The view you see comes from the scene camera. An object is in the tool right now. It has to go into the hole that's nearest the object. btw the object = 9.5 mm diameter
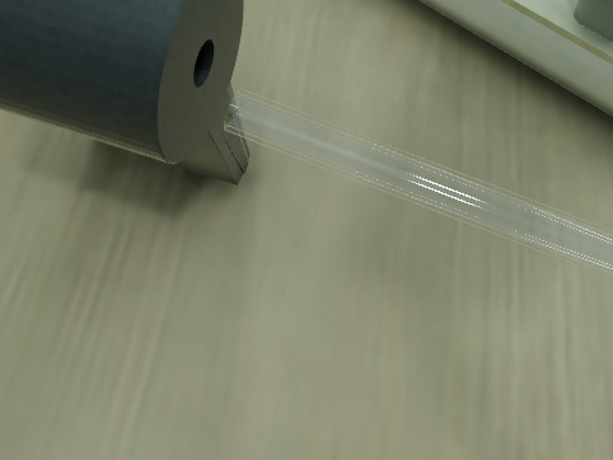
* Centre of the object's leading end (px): (231,109)
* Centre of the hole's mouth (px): (203,63)
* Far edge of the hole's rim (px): (211,66)
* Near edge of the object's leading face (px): (227,108)
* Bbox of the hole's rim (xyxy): [193, 39, 213, 87]
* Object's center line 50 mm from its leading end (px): (452,193)
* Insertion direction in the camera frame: [-0.94, -0.29, 0.15]
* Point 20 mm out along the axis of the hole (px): (289,88)
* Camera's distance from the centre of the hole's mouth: 19.8 cm
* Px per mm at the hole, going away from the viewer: 1.5
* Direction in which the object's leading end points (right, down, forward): [-0.93, -0.36, 0.04]
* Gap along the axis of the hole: 1.03 cm
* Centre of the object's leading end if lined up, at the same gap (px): (247,76)
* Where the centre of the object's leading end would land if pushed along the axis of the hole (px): (187,95)
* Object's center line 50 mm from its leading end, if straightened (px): (459,177)
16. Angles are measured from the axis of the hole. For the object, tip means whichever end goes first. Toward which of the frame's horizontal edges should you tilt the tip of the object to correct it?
Toward the bottom edge
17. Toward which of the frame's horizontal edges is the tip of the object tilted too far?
Toward the top edge
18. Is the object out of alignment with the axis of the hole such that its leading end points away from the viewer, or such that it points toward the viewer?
Toward
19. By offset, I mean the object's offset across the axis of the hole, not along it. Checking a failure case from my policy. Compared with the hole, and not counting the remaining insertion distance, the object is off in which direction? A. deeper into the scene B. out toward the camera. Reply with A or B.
B
